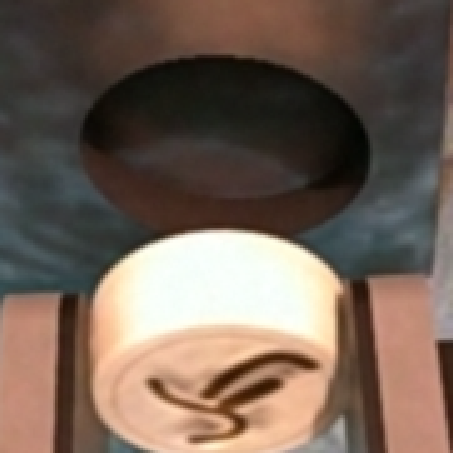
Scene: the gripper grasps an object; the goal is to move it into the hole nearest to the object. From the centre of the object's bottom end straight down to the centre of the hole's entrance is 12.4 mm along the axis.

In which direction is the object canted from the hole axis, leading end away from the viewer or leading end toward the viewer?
Away
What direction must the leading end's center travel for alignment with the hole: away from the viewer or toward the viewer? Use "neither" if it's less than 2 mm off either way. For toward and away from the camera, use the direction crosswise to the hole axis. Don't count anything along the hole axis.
Toward
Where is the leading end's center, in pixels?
[219, 310]
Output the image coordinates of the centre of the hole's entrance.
[225, 159]
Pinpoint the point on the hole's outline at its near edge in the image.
[230, 55]
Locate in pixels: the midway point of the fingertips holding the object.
[223, 398]
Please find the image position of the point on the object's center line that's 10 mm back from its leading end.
[222, 398]
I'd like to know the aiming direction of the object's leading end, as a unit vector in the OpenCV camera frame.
[-0.04, -0.85, 0.53]
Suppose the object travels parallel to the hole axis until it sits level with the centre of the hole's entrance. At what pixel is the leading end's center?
[225, 206]
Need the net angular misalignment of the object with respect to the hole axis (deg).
6°
